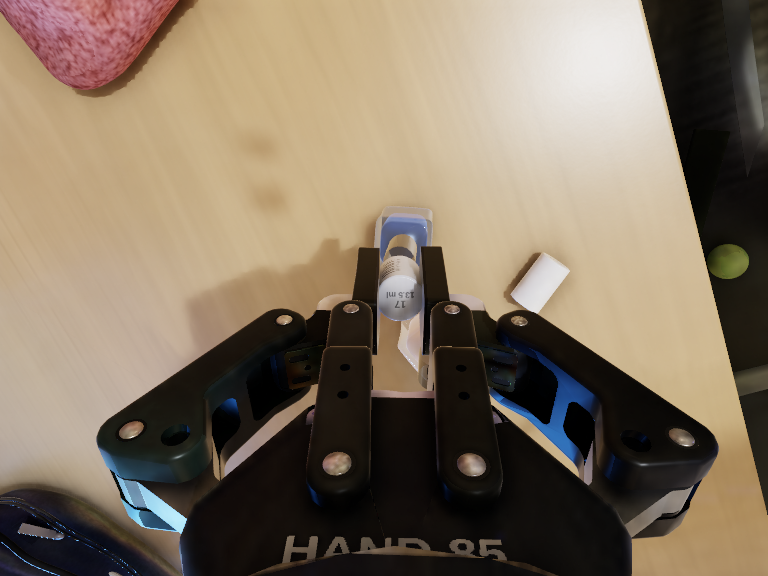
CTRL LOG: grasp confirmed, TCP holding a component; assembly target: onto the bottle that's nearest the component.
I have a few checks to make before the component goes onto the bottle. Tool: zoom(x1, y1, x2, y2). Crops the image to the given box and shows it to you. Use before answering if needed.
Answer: zoom(360, 210, 460, 310)
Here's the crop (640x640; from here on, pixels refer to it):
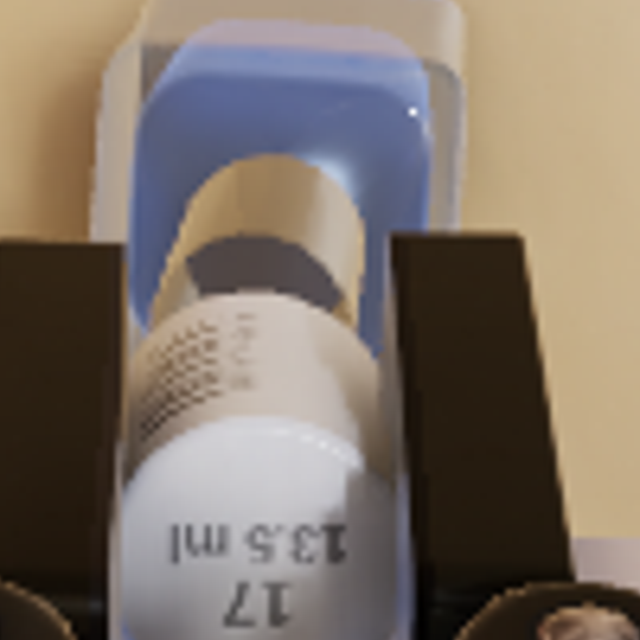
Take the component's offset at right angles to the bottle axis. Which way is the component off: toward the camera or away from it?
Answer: Away from the camera, 2.9 mm.
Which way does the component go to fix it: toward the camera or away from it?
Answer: Toward the camera, 2.9 mm.
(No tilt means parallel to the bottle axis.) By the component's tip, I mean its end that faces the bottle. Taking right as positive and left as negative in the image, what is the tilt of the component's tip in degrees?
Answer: -4°
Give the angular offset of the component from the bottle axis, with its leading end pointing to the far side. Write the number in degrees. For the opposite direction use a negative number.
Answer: 1
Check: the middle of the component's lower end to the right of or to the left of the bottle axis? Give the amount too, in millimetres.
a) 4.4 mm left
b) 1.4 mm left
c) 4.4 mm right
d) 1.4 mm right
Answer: d
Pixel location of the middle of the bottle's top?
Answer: (250, 331)
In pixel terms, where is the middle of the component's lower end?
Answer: (251, 428)
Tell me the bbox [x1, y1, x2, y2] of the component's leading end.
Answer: [111, 291, 391, 561]
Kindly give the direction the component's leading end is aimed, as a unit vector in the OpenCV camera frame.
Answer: [0.02, -0.29, 0.96]
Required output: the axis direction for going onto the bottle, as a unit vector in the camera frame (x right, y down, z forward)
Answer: [0.09, -0.30, 0.95]
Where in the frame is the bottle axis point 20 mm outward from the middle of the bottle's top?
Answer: (229, 416)
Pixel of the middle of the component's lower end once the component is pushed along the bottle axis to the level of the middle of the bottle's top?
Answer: (262, 378)
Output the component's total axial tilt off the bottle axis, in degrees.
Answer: 4
